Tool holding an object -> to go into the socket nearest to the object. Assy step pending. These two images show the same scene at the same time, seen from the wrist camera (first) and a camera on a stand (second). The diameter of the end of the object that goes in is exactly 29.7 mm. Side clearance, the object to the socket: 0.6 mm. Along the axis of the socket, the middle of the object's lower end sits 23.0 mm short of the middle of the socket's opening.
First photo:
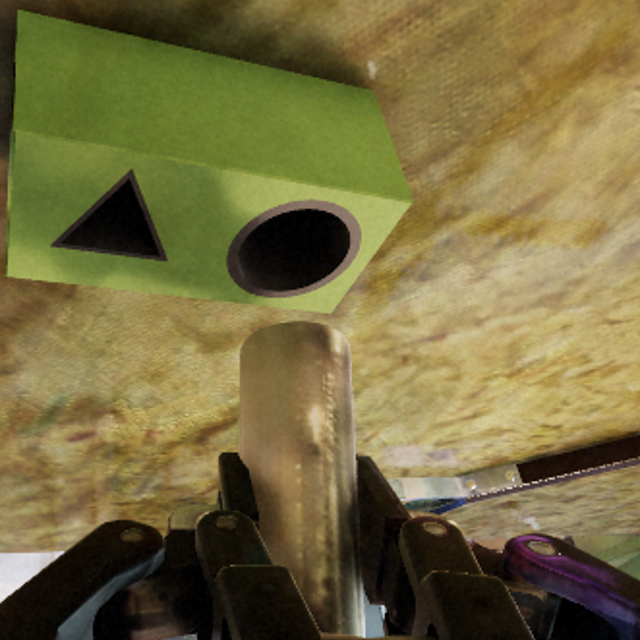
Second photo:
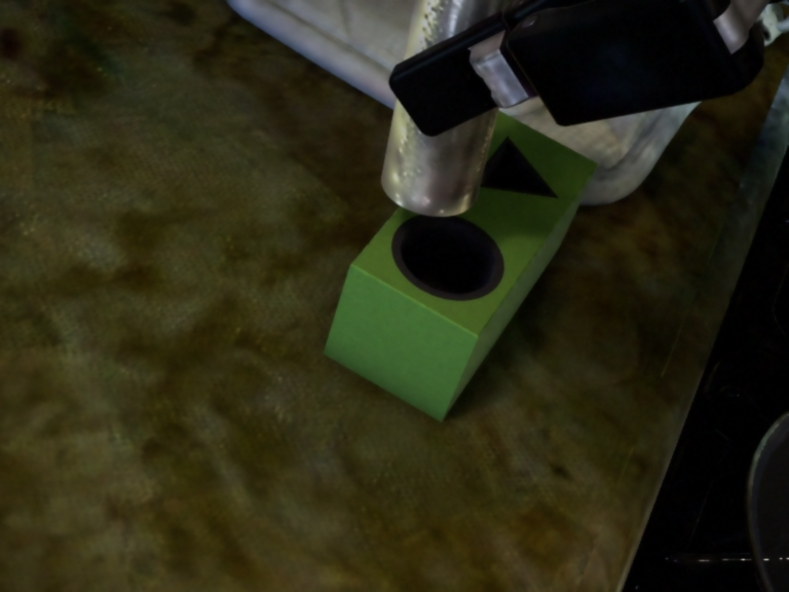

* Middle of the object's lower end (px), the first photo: (294, 349)
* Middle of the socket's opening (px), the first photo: (293, 253)
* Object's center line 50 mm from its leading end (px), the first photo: (297, 526)
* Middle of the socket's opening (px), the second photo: (448, 255)
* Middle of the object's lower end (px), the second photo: (429, 188)
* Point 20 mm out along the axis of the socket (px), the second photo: (464, 212)
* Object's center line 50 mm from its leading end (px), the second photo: (460, 43)
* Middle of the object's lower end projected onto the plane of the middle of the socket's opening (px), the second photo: (411, 239)
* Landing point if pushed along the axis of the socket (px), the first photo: (280, 285)

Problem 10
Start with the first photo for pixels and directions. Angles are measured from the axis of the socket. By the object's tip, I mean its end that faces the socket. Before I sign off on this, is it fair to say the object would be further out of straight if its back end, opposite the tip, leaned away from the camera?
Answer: Yes

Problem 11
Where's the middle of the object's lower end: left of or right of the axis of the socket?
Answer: Left

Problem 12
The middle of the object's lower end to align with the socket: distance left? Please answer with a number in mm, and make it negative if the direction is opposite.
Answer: -5.5

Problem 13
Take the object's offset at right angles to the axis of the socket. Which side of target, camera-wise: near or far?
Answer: Far.

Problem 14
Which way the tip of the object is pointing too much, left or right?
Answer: It points too much to the right.

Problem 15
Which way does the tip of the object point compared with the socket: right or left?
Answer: Right

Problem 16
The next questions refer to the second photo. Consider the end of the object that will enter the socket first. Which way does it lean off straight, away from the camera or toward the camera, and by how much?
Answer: Toward the camera, 8°

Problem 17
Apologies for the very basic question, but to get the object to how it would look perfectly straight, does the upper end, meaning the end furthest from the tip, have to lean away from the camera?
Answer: No
